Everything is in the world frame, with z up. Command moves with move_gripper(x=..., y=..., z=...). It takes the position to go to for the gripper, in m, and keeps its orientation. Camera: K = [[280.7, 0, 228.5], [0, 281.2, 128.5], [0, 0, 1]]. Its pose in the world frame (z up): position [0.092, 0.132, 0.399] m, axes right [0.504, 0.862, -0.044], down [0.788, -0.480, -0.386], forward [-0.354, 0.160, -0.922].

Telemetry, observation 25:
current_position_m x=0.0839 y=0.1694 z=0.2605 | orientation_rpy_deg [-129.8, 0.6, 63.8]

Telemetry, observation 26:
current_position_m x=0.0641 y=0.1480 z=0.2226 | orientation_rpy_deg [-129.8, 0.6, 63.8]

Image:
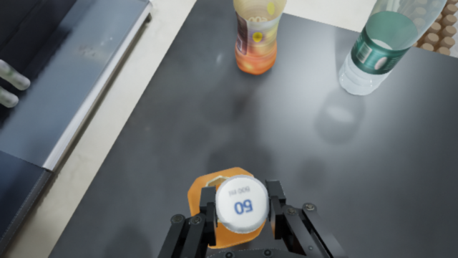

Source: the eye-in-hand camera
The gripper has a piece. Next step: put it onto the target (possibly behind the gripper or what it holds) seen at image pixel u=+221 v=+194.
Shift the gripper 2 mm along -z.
move_gripper(x=0.0641, y=0.1480, z=0.2206)

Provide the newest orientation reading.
[-129.8, 0.6, 63.8]

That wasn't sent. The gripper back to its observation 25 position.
move_gripper(x=0.0839, y=0.1694, z=0.2605)
